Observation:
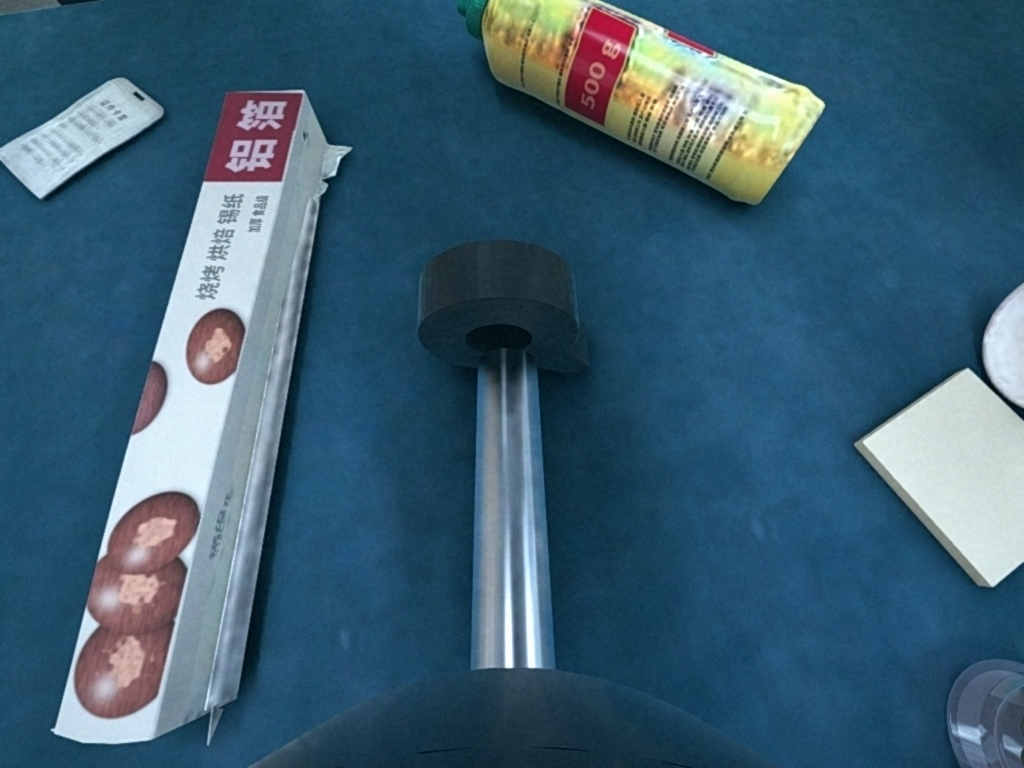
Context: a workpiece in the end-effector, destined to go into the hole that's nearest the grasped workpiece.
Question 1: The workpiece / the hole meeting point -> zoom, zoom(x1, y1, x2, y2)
zoom(340, 270, 620, 550)
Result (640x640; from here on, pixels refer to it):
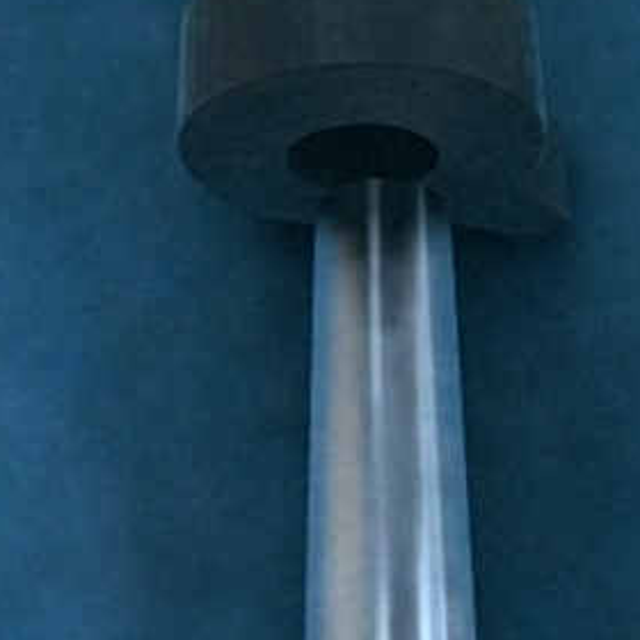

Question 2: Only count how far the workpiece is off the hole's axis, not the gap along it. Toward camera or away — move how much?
16.1 mm toward the camera.

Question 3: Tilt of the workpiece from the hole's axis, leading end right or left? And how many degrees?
Right, 1°

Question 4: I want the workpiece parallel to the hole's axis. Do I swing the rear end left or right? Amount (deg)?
Right, 1°

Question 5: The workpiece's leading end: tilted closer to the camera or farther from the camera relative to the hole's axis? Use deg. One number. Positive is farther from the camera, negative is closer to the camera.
13

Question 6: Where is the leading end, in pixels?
(382, 217)

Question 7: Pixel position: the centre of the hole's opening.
(363, 159)

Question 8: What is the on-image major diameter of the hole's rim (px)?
154 px

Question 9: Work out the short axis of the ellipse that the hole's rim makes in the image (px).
67 px

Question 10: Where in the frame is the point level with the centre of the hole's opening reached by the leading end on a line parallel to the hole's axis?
(382, 192)
